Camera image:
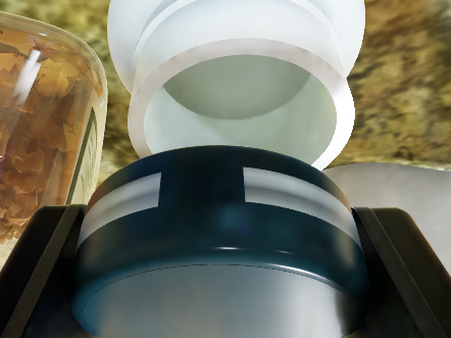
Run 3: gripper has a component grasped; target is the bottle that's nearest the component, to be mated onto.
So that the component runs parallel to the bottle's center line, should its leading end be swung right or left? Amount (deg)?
0°
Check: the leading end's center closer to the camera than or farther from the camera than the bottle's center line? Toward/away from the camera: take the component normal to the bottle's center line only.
Farther
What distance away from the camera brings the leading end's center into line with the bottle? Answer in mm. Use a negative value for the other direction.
-5
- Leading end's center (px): (216, 230)
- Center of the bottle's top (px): (238, 133)
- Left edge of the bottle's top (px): (128, 138)
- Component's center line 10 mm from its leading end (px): (217, 294)
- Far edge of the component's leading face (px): (220, 284)
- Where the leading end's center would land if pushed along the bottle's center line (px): (215, 155)
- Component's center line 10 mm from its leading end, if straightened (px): (217, 294)
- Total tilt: 0°
